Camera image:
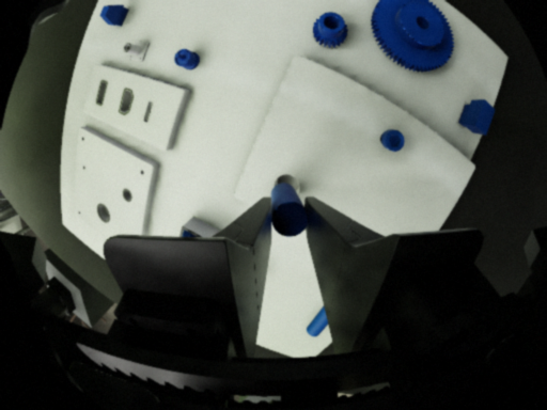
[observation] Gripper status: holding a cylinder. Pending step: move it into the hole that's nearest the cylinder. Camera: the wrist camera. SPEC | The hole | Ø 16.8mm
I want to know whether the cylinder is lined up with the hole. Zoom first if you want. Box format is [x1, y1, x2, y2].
[200, 150, 310, 260]
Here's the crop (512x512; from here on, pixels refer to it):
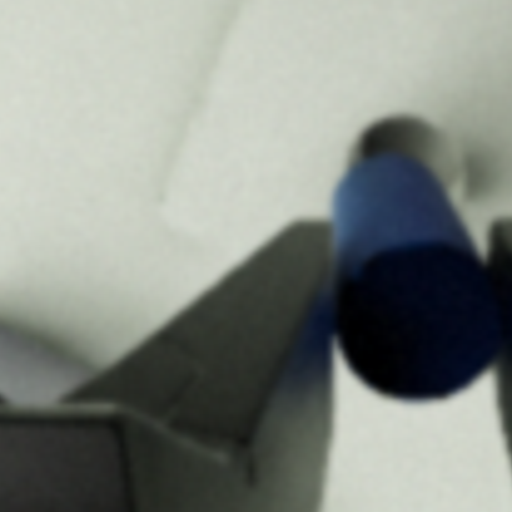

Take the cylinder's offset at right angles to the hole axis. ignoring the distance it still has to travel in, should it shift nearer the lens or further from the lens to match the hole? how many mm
nearer the lens, 4 mm

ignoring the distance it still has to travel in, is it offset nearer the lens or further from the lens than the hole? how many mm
further from the lens, 4 mm

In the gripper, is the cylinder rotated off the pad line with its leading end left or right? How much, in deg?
1 degree left
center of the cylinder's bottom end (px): (389, 210)
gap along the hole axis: 7 mm

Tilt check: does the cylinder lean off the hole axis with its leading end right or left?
left
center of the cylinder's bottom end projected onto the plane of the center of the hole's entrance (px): (395, 194)

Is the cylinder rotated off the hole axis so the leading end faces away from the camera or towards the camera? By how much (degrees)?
9 degrees away
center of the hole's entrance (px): (405, 173)
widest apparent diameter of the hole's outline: 118 px
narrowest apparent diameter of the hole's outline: 111 px
